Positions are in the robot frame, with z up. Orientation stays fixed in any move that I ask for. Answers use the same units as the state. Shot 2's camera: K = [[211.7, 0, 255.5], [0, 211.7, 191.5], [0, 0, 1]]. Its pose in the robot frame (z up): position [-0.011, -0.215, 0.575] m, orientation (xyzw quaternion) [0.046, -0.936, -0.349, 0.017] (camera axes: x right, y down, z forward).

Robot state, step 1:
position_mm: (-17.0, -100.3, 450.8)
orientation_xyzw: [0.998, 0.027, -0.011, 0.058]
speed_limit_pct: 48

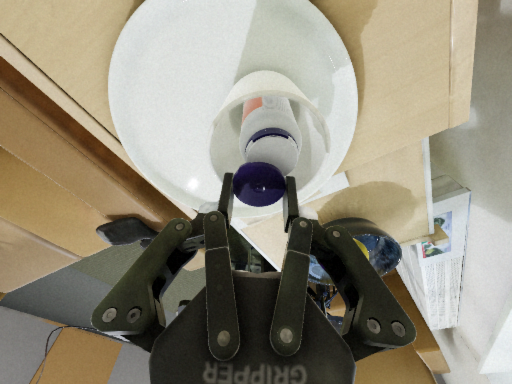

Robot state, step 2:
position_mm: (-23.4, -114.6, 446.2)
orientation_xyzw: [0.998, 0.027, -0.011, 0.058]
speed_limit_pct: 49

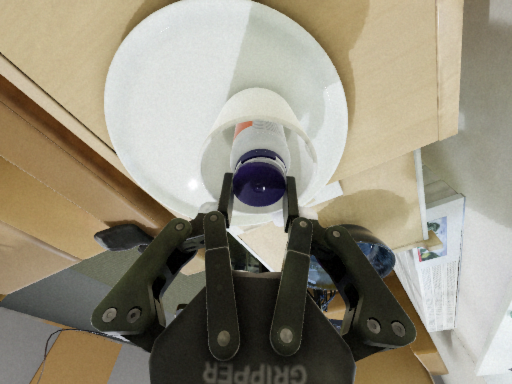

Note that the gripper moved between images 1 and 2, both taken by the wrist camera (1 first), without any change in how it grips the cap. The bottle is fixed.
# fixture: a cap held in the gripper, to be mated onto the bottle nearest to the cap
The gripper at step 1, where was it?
(-17.0, -100.3, 450.8)
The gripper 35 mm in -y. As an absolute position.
(-23.4, -149.6, 446.2)
